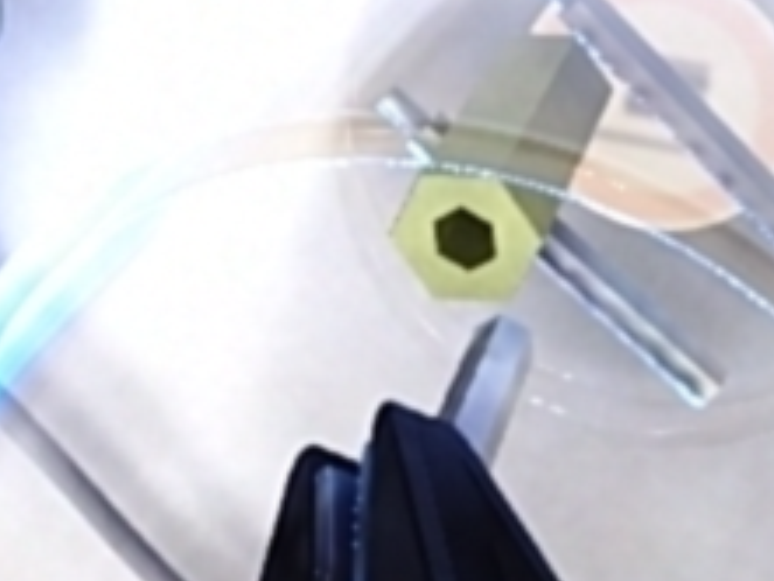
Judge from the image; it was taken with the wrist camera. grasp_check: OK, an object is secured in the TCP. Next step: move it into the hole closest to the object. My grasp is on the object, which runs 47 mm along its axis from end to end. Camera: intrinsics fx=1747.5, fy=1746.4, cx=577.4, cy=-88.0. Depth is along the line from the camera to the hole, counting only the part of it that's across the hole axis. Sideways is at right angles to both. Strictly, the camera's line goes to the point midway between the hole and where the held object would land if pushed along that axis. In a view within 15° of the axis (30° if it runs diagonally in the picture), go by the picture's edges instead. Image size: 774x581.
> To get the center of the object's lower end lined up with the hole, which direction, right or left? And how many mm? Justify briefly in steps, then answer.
Leading end at (505, 341), hole at (464, 239)
Gap along the axis ≈ 10.8 mm
Pushed straight in, it lands at (533, 279)
Its miss has a component of 79.5 px right
Scale that way ≈ 10.82 px/mm
Offset = 79.5 / 10.82 = 7.3 mm
So: Left, 7.3 mm
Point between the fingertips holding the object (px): (382, 449)
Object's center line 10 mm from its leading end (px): (477, 409)
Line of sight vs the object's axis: 35°
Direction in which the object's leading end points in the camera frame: [0.19, -0.32, 0.93]
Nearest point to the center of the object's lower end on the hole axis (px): (432, 298)
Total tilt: 1°
